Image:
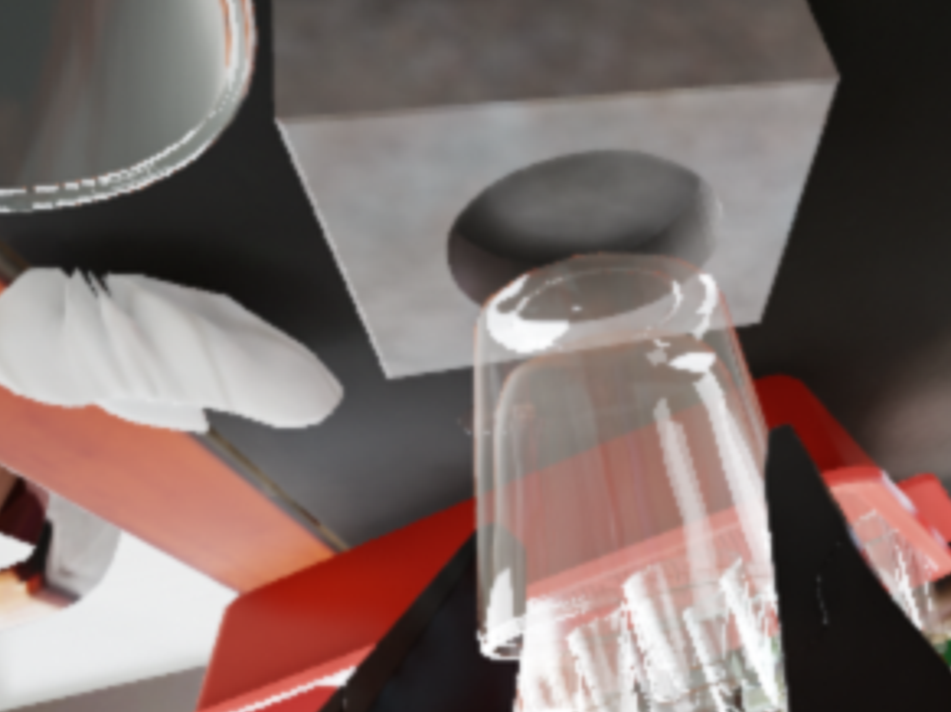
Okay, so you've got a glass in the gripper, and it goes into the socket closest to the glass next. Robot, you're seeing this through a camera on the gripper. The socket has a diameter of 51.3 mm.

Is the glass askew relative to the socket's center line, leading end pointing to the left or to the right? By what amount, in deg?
right, 2°
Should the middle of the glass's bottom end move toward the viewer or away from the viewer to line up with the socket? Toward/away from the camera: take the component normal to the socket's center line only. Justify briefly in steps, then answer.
Leading end at (597, 308), socket at (589, 247)
Gap along the axis ≈ 8.0 mm
Pushed straight in, it lands at (590, 274)
Its miss has a component of 26.2 px away from the viewer
Scale that way ≈ 3.07 px/mm
Offset = 26.2 / 3.07 = 8.5 mm
Answer: toward
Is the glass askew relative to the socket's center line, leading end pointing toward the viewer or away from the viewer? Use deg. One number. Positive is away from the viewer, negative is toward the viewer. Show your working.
If it were straight, the glass would be seen about 58° from end-on
It's seen about 63° from end-on
Its rear end leans 63 - 58 = 5° away from the viewer, so its leading end points toward the viewer
Answer: -5
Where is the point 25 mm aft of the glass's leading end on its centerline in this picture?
(620, 430)
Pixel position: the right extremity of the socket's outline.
(723, 221)
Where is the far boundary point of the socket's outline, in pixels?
(604, 318)
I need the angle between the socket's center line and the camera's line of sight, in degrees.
54°
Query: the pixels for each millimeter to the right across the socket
5.4
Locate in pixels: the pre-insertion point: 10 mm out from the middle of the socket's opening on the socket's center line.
(599, 291)
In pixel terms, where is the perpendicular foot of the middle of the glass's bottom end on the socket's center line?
(597, 283)
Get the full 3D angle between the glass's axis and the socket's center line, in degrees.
5°
